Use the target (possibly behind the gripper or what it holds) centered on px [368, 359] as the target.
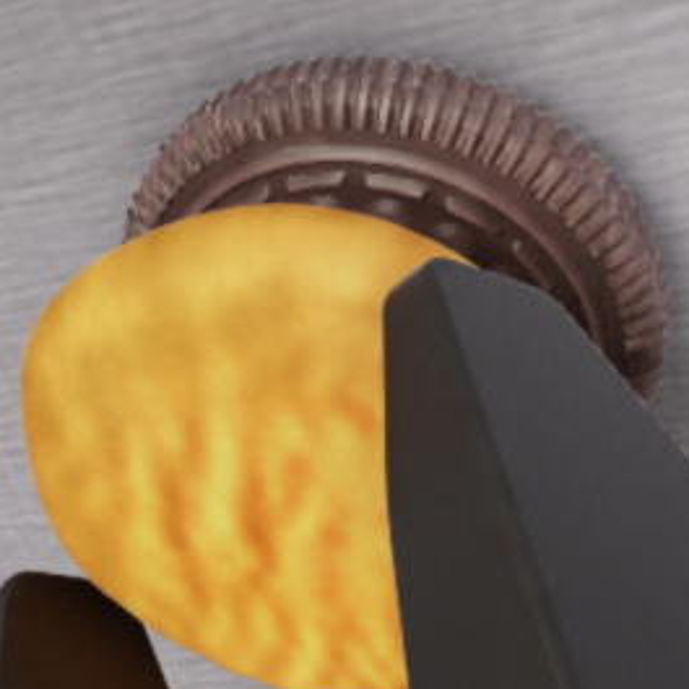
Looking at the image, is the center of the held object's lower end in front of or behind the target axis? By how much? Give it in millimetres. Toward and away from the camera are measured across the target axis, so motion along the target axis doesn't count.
5 mm in front
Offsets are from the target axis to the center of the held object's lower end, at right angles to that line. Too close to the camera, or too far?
Too close.
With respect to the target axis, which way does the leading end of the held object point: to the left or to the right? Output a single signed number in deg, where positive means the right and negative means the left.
1.3
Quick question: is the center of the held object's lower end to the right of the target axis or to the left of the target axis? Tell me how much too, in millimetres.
0 mm
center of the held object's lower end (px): (337, 450)
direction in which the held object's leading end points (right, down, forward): [0.26, -0.62, 0.74]
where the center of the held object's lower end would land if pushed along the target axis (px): (386, 313)
